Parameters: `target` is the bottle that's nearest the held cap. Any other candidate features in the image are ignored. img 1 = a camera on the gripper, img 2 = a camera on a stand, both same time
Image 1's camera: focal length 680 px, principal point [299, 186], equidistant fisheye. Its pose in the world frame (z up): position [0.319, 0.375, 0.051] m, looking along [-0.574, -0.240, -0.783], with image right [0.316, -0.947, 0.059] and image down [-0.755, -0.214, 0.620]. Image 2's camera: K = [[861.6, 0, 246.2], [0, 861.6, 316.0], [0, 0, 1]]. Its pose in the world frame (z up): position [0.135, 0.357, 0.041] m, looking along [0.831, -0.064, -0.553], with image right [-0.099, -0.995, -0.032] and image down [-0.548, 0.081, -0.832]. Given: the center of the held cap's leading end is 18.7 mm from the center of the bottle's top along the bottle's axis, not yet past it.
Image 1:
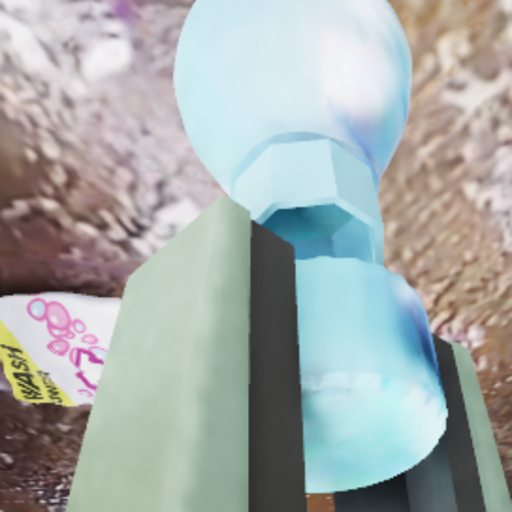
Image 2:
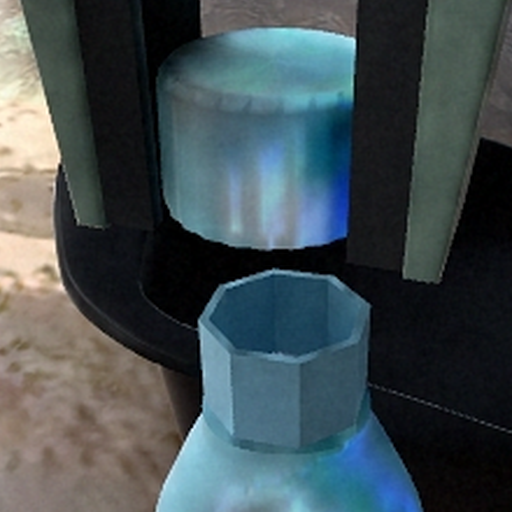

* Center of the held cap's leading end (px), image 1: [318, 330]
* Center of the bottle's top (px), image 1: [311, 255]
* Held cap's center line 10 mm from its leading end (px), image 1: [324, 386]
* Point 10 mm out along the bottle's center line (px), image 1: [315, 299]
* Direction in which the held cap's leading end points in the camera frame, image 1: [-0.06, -0.64, 0.77]
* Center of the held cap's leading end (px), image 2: [274, 195]
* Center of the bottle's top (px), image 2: [285, 312]
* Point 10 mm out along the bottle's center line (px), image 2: [284, 255]
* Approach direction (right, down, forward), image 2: [0.03, 0.83, 0.55]
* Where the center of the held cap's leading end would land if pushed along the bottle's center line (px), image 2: [276, 304]
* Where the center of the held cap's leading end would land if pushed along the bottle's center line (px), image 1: [309, 243]
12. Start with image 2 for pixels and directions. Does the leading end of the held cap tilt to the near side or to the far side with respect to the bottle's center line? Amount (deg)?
1° to the far side
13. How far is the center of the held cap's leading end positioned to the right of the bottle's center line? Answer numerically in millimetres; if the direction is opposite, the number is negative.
-1.4
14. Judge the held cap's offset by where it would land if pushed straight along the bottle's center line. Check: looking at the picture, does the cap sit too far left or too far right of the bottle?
Too far left
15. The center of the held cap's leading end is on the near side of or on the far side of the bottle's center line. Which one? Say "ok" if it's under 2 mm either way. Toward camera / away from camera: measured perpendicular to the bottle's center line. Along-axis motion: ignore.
Far side
